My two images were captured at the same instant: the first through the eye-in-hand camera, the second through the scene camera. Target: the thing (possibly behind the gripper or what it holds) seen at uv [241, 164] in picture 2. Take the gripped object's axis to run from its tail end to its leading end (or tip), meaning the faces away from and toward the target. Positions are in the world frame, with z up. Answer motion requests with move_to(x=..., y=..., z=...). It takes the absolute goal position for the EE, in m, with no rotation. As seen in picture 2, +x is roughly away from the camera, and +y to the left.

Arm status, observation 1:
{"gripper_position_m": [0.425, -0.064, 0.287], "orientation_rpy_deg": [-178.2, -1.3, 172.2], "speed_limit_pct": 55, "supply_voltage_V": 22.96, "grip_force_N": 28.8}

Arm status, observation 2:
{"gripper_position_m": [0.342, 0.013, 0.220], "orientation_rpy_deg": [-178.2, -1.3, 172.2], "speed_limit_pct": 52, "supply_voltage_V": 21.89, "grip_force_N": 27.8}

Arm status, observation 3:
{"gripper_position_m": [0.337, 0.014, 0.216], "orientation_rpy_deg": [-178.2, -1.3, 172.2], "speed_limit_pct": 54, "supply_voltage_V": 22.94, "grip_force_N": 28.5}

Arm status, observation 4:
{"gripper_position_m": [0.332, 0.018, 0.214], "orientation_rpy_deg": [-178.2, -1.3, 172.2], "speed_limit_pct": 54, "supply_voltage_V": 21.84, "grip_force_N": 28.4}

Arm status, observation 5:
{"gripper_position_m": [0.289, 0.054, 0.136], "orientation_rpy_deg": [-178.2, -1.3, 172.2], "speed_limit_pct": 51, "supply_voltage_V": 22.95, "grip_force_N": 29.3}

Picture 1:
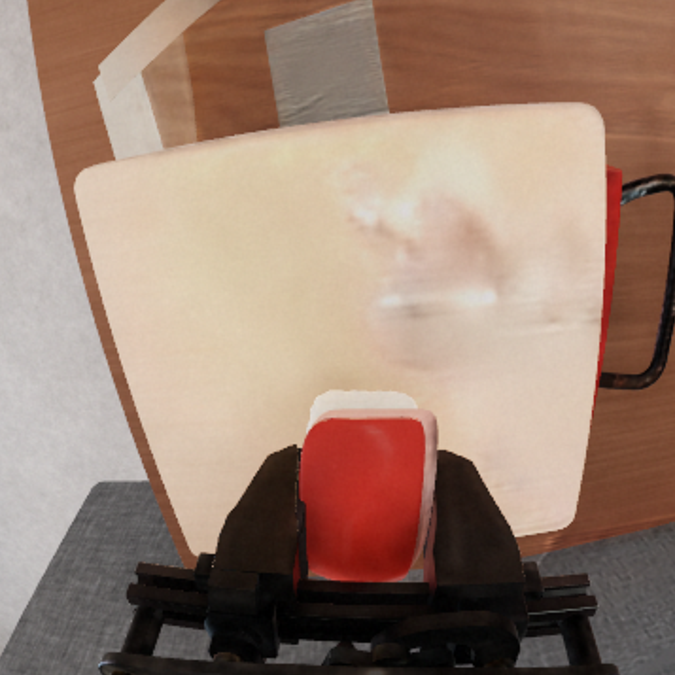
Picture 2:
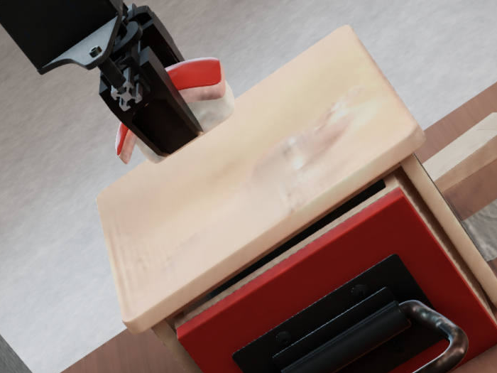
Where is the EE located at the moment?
[0.289, 0.054, 0.136]
